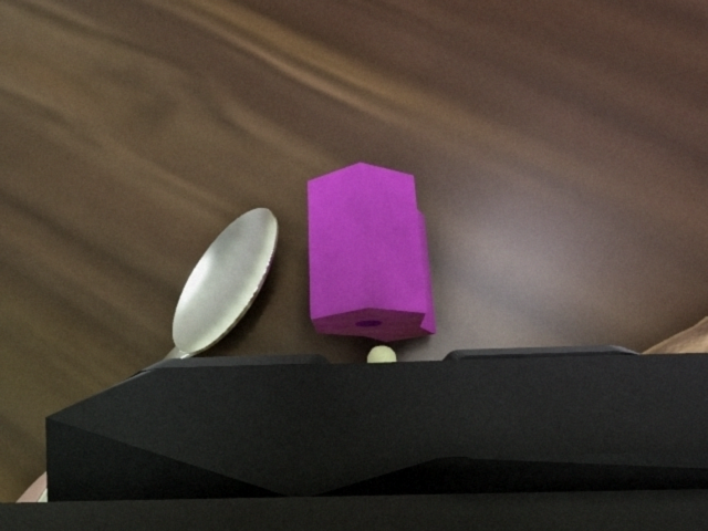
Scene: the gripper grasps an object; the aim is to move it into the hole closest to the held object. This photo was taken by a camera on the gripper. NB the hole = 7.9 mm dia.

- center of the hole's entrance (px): [368, 323]
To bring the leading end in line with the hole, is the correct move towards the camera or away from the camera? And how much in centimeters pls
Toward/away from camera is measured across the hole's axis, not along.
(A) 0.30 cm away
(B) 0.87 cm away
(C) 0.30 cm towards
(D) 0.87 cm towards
B
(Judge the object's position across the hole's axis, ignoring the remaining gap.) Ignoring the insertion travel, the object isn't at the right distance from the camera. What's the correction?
Move it farther from the camera.
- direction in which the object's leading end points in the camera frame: [0.00, -0.76, 0.65]
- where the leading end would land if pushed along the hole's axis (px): [379, 315]
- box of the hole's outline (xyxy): [354, 320, 382, 326]
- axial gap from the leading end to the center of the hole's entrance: 0.92 cm
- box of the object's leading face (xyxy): [368, 342, 394, 356]
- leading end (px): [381, 349]
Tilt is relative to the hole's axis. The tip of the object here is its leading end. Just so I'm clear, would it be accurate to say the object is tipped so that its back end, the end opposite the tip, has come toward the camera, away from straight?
Yes
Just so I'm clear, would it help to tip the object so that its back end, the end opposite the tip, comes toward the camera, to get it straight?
No
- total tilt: 21.0°
